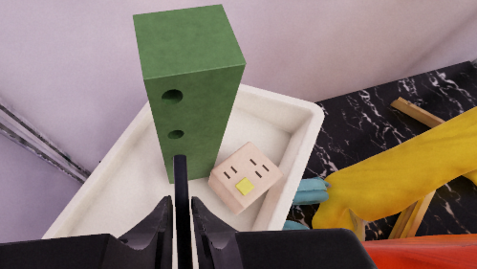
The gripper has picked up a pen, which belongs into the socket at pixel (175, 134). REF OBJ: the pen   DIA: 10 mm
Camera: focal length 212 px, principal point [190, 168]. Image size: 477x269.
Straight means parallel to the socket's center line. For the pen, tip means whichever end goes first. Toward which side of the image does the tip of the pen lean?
Right
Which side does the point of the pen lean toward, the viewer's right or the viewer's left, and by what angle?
The viewer's right, 9°
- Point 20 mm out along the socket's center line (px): [181, 160]
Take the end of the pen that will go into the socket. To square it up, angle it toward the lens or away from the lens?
Away from the lens
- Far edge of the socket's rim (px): [176, 138]
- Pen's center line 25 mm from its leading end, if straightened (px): [186, 188]
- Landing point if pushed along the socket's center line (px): [177, 145]
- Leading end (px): [179, 156]
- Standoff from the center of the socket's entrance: 9.3 mm
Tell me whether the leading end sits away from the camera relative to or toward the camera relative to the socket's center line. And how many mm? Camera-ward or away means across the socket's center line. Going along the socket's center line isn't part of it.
16.4 mm away
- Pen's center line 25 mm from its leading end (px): [181, 190]
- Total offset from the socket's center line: 16.4 mm
